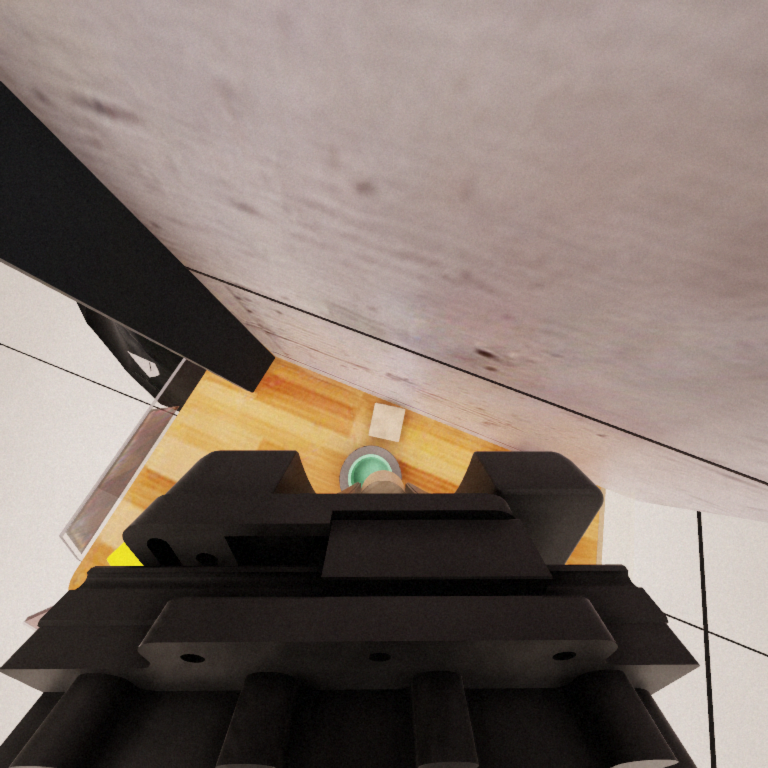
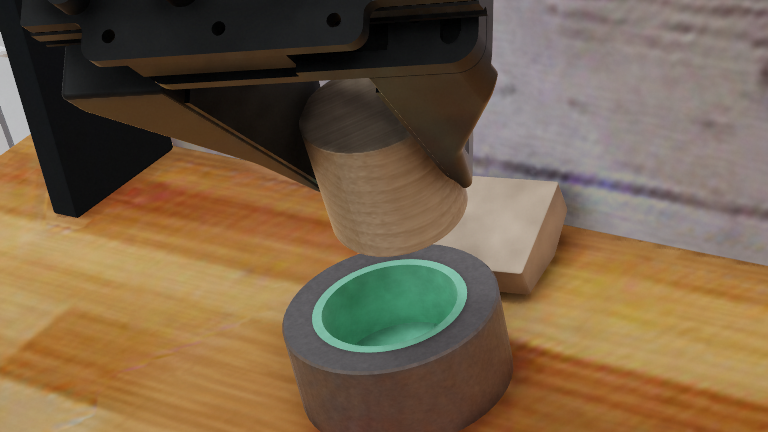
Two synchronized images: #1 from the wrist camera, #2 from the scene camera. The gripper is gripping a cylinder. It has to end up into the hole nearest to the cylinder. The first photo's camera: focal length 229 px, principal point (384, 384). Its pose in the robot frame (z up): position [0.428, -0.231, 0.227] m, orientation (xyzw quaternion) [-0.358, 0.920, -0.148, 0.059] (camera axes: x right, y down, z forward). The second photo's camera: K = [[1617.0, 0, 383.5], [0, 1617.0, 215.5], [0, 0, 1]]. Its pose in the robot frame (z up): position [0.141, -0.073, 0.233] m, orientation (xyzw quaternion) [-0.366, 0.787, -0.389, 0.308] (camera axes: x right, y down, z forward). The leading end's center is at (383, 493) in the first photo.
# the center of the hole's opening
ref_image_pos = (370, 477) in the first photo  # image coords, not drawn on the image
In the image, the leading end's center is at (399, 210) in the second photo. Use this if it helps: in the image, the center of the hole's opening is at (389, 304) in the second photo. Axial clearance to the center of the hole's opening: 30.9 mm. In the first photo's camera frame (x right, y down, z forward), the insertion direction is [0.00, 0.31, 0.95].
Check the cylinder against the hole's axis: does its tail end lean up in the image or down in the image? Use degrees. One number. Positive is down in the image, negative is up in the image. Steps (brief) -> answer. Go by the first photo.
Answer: Leading end at (383, 493)
10 mm back along its center line: (383, 497)
If it were straight, that would be at (383, 495)
The difference has a component of 2.7 px down in the image
At about 1.7 px/mm, that's 2.7 / 1.7 = 1.6 mm
Its tail end leans asin(1.6 / 10) = 9° that way, so its leading end points up in the image
=> 9
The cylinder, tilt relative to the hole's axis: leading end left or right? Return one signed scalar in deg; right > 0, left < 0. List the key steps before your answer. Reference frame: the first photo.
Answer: Leading end at (383, 493)
10 mm back along its center line: (383, 497)
If it were straight, that would be at (383, 495)
The difference has a component of 0.1 px right
At about 1.54 px/mm, that's 0.1 / 1.54 = 0.1 mm
Its tail end leans asin(0.1 / 10) = 1° that way, so its leading end points left
=> -1
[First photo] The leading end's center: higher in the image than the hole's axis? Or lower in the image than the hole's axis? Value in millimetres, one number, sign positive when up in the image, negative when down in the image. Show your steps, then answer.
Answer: Leading end at (383, 493), hole at (370, 477)
Gap along the axis ≈ 30.9 mm
Pushed straight in, it lands at (383, 487)
Its miss has a component of 10.3 px down in the image
Scale that way ≈ 1.31 px/mm
Offset = 10.3 / 1.31 = 7.9 mm
=> -7.9
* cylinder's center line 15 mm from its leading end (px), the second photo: (384, 157)
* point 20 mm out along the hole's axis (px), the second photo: (372, 233)
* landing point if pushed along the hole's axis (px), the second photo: (425, 322)
